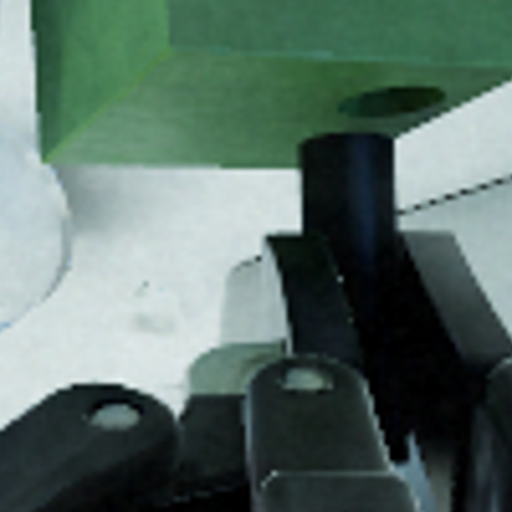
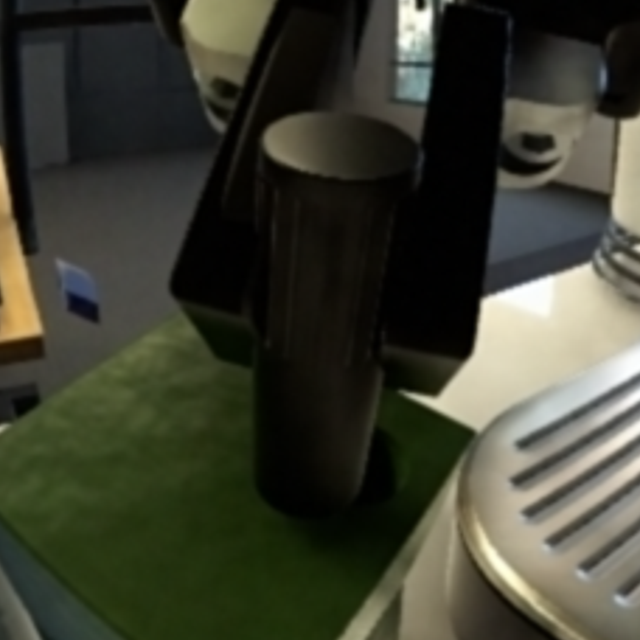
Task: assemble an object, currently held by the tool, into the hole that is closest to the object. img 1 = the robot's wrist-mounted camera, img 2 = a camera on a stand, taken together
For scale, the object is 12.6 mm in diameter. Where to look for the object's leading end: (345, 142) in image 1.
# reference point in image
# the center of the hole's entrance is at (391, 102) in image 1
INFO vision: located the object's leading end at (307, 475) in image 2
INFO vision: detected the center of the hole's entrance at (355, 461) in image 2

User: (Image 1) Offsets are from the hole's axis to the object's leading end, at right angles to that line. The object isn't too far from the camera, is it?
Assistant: Yes, it is.
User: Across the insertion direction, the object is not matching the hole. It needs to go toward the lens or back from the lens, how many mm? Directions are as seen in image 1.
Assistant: Toward the lens, 5.3 mm.
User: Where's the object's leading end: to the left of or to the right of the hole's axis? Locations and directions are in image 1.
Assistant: left
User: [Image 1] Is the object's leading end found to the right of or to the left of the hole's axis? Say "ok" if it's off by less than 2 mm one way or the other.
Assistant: left
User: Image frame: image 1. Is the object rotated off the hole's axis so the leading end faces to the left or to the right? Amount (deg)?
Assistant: right, 3°
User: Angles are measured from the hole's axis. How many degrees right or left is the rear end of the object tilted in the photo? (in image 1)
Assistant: 3° left.
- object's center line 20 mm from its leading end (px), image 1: (352, 293)
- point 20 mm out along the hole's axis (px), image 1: (407, 256)
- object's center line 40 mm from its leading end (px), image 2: (339, 165)
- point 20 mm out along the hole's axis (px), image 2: (386, 348)
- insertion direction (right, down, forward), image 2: [-0.17, 0.86, 0.48]
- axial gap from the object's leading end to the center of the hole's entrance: 3.3 mm
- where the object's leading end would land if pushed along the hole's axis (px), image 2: (304, 490)
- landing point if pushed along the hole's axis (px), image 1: (343, 119)
